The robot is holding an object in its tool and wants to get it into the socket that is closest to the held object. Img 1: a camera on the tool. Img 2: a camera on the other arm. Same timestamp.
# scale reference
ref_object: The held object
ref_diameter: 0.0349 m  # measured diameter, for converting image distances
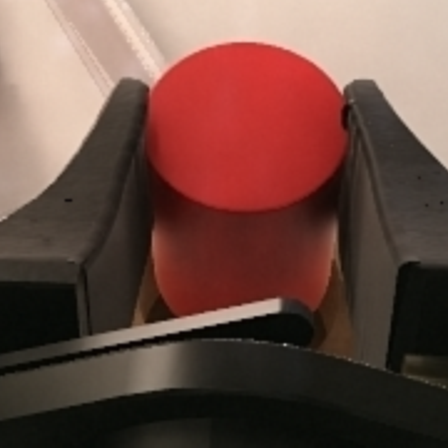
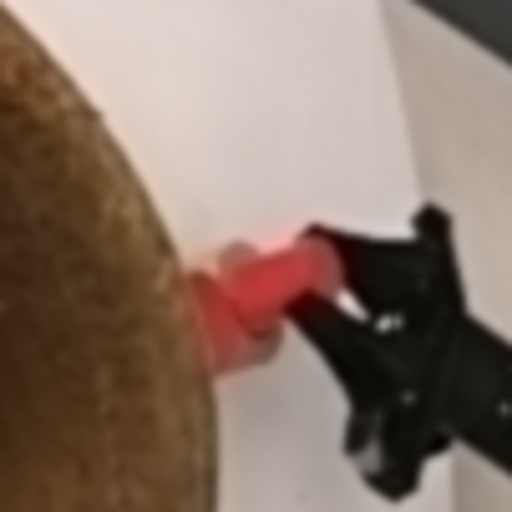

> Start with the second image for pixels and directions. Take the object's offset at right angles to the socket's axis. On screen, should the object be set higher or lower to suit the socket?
lower
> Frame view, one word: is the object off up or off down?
up
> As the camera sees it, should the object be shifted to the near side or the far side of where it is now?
the far side
